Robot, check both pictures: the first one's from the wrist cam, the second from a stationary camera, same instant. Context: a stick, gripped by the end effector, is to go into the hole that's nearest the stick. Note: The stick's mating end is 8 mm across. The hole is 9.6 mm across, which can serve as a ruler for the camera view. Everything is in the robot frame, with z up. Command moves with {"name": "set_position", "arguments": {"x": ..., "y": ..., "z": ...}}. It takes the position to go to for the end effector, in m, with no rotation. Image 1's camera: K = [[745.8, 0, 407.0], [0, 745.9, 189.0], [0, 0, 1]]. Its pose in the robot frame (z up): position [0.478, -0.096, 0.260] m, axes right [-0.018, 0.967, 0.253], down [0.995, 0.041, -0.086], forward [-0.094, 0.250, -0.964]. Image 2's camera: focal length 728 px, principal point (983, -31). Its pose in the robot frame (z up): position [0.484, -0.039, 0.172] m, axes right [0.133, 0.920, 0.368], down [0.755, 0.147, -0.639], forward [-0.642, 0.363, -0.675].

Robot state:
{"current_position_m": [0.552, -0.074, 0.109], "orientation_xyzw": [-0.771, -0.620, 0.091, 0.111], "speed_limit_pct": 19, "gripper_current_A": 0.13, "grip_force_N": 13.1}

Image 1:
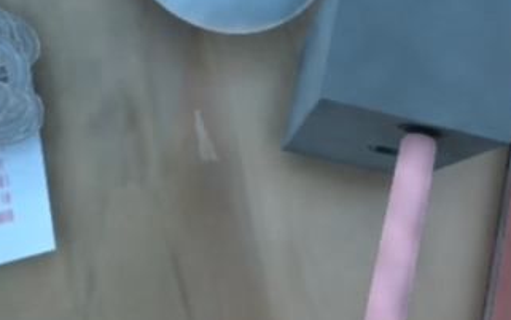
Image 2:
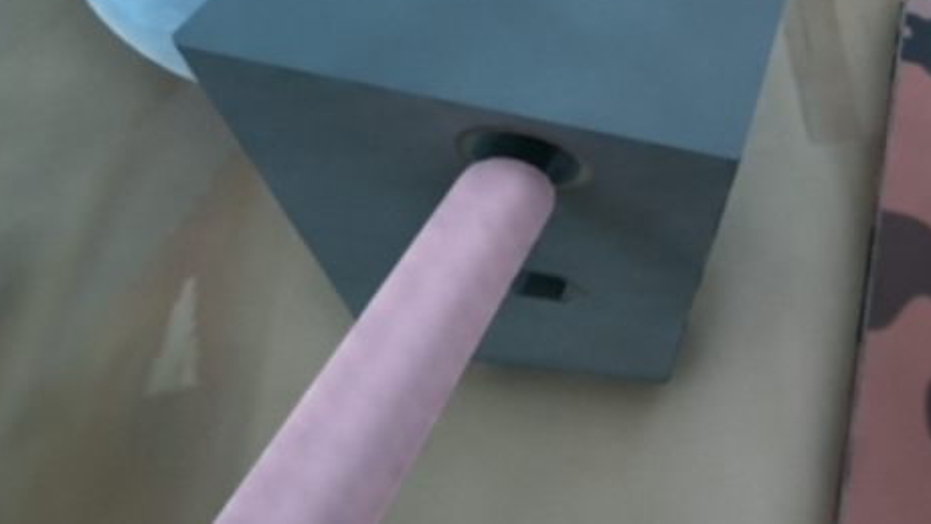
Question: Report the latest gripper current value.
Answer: 0.13 A
